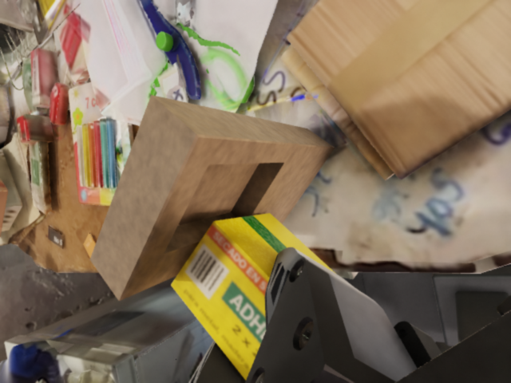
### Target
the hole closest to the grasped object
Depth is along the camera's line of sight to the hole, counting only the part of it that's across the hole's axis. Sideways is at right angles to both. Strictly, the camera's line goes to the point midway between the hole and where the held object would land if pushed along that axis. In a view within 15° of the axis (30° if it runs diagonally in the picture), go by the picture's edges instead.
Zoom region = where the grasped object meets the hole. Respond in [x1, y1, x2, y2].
[70, 100, 350, 380]
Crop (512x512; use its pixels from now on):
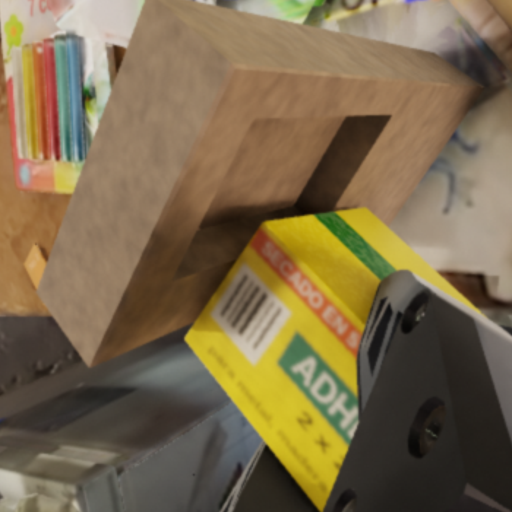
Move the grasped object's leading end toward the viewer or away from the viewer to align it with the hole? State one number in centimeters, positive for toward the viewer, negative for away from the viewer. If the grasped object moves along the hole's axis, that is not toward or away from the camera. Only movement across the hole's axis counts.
+3.02
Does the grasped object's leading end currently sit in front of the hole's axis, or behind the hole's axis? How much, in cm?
Behind, 3.02 cm
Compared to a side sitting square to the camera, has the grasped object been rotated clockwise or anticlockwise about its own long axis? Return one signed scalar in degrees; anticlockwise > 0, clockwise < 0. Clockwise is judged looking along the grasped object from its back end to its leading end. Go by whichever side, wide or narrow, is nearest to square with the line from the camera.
+30
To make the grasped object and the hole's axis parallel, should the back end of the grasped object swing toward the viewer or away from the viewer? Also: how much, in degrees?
Away, 1°
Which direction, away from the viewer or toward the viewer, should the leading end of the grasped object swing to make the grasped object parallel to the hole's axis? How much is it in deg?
Toward, 1°
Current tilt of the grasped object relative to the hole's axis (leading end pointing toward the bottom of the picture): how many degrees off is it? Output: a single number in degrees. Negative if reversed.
0
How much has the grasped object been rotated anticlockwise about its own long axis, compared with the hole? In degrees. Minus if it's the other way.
-7
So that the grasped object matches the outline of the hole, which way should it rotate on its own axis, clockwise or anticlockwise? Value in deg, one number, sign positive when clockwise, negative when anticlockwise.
-7
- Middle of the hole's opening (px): [294, 188]
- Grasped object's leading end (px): [282, 263]
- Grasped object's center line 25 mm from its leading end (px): [342, 324]
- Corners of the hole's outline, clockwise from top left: [253, 118], [392, 114], [319, 230], [170, 282]
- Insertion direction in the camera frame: [-0.70, -0.61, 0.37]
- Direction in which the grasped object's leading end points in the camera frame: [-0.70, -0.60, 0.38]
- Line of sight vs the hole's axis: 66°
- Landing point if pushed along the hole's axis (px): [280, 261]
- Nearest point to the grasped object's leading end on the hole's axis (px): [297, 191]
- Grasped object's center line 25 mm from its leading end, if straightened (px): [342, 325]
